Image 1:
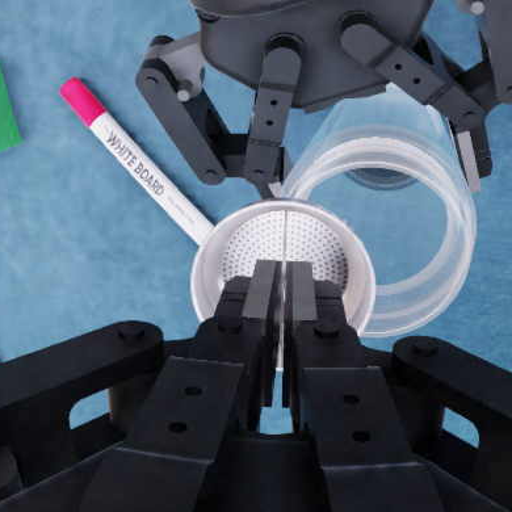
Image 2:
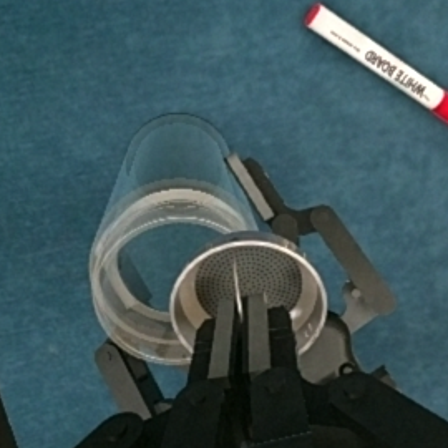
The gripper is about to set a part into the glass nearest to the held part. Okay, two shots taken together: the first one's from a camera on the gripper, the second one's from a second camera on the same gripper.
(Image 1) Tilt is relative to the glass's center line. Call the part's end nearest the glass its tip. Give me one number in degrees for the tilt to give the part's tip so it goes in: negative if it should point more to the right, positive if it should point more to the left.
-7°
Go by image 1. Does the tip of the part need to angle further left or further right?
Further right
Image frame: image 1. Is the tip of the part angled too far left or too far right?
Too far left
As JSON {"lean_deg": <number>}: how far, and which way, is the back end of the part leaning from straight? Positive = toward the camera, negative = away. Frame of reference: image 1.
{"lean_deg": 6}
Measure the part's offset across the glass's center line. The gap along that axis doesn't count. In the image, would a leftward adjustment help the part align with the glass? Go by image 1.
No
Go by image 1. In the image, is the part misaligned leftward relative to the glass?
Yes
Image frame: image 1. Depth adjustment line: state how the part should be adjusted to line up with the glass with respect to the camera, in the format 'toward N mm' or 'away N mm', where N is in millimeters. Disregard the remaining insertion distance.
toward 8 mm
